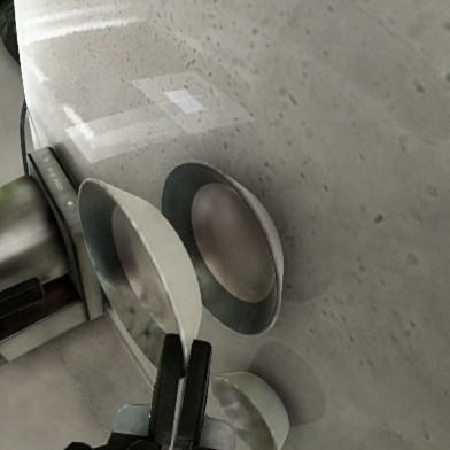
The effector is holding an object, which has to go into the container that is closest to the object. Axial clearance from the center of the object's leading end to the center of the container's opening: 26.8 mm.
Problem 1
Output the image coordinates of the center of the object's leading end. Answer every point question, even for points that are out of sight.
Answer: (164, 264)
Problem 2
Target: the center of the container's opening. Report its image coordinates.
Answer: (211, 252)
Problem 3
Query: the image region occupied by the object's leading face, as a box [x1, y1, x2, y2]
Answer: [132, 200, 204, 324]
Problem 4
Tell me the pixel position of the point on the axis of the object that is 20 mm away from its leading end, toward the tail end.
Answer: (123, 284)
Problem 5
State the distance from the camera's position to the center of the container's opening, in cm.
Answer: 16.8 cm
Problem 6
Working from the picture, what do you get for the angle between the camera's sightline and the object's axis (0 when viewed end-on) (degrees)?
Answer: 69°
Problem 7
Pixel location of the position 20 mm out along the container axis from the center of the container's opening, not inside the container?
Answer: (175, 269)
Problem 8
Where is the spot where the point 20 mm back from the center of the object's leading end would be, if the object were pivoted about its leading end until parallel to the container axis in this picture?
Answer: (123, 284)
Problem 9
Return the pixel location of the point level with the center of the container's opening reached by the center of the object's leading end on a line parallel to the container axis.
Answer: (214, 241)
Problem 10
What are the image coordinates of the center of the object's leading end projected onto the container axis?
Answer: (163, 275)
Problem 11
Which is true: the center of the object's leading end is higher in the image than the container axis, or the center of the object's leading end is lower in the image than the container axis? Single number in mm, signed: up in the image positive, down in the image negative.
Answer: +4.2
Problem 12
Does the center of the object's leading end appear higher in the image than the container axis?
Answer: yes
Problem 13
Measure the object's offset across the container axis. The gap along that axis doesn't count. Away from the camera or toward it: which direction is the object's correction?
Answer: Away from the camera.
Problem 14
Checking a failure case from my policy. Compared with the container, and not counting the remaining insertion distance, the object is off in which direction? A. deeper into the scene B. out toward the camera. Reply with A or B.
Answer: B
